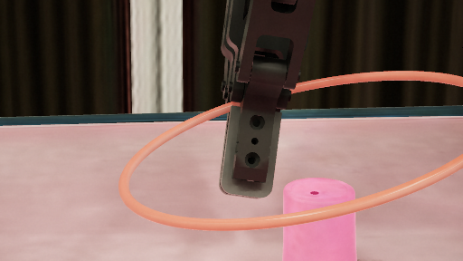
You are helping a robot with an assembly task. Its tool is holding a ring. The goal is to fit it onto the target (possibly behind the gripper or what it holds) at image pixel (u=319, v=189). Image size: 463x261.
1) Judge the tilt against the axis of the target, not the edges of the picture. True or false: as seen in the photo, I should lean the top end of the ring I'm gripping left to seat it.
False

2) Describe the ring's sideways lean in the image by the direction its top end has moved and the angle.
Left, 13°

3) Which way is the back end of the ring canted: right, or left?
It's canted left.

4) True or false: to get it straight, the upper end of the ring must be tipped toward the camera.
False

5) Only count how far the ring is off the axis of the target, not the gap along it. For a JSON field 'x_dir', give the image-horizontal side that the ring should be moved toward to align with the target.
right

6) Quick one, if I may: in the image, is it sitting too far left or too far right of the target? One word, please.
left

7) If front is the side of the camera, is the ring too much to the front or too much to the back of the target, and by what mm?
Too much to the front, 9 mm.

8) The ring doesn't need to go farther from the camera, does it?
Yes, it does.
